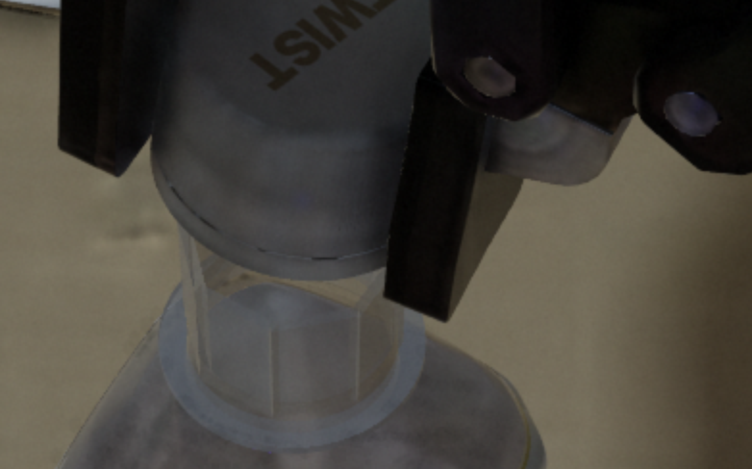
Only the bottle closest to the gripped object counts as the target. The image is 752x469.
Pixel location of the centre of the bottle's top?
(293, 239)
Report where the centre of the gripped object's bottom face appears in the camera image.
(301, 161)
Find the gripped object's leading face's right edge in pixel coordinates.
(449, 171)
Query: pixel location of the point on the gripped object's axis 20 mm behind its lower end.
(320, 37)
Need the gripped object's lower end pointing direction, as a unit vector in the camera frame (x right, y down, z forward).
[-0.21, 0.53, 0.82]
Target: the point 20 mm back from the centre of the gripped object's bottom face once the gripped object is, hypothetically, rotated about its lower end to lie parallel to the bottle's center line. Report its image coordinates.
(300, 36)
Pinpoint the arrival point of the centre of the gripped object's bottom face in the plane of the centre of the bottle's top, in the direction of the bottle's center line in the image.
(302, 283)
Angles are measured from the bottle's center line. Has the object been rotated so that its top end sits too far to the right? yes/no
yes
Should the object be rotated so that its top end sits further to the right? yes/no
no
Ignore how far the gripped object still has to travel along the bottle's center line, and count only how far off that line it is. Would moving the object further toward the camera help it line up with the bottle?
No
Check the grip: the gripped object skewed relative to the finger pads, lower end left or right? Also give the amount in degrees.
0°
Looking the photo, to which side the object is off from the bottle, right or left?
Right
